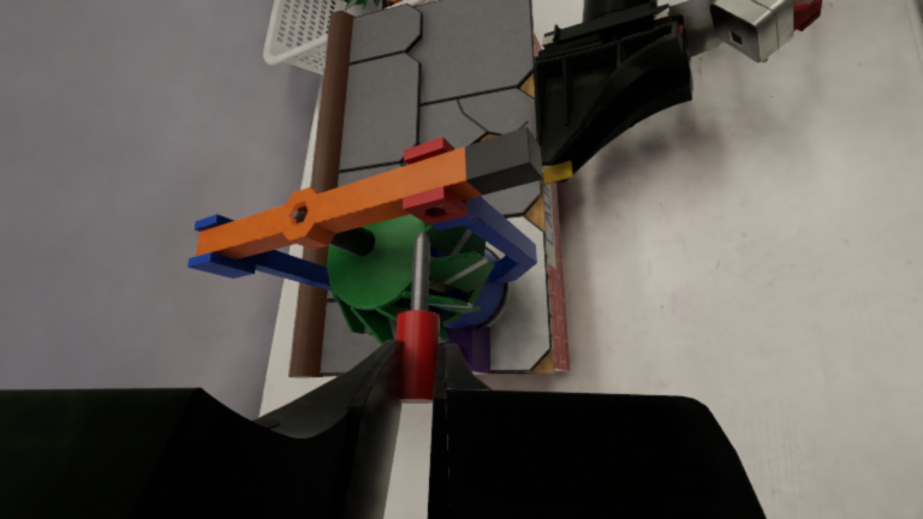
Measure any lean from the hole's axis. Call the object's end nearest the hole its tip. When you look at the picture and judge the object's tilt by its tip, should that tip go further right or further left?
The tip should go further left.
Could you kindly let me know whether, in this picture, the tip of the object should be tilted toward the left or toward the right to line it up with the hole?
The tip should be tilted toward the left.
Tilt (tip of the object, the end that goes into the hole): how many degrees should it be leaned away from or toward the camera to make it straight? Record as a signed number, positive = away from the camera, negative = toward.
-6°
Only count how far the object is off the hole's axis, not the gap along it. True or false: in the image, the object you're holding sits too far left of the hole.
True
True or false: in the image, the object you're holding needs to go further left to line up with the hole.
False
